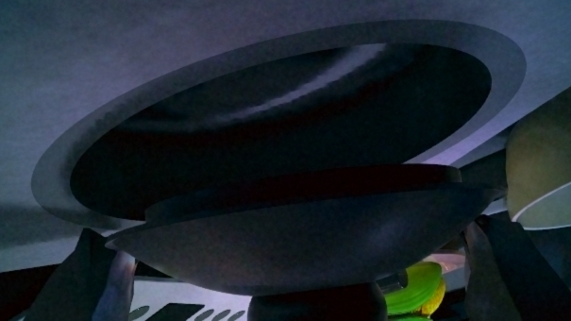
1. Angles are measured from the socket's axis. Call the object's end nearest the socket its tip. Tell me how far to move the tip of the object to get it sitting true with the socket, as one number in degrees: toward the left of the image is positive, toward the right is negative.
7.7°

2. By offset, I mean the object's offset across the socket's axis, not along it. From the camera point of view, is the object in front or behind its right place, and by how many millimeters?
Behind, 4.0 mm

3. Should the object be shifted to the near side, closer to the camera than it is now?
Yes

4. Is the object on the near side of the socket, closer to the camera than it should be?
No

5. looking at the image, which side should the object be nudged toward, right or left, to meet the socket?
left

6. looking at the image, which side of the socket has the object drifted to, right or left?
right

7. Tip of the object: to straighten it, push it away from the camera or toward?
Away

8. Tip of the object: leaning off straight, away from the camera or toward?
Toward

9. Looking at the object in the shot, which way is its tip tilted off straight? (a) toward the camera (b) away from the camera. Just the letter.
a
